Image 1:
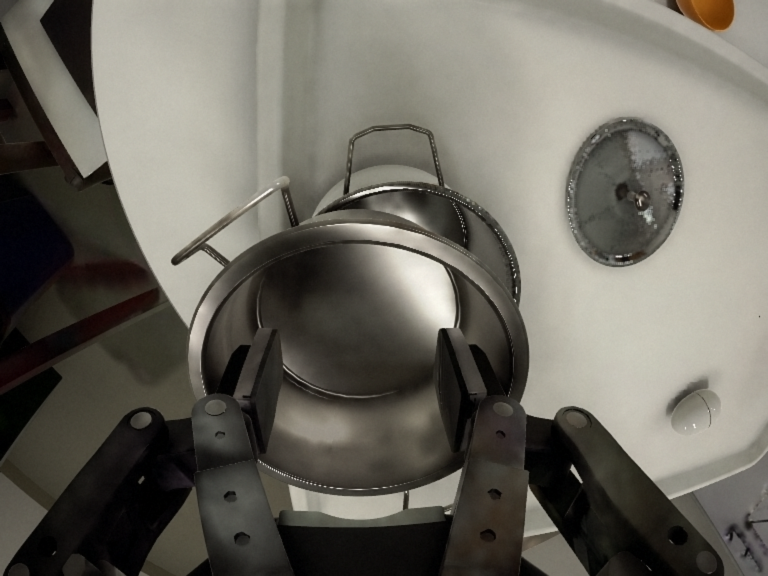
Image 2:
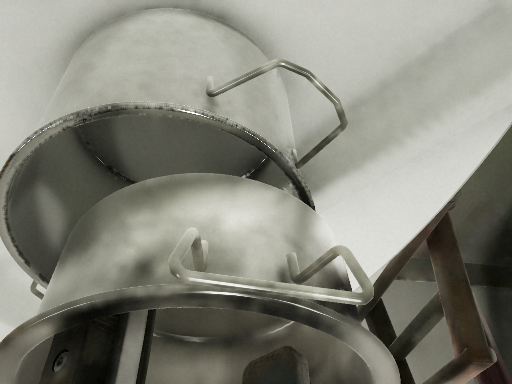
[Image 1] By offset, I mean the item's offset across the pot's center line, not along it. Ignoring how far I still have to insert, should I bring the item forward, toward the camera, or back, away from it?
I should bring it forward.
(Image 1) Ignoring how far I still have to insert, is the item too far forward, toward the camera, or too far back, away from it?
It's too far back.
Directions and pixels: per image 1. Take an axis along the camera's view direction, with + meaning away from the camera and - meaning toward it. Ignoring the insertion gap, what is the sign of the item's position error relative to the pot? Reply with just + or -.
+
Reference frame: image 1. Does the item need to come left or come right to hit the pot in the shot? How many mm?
Right, 17.2 mm
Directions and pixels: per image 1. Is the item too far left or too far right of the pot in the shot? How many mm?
Left, 17.2 mm
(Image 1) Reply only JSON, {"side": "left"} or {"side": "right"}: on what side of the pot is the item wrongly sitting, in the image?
{"side": "left"}
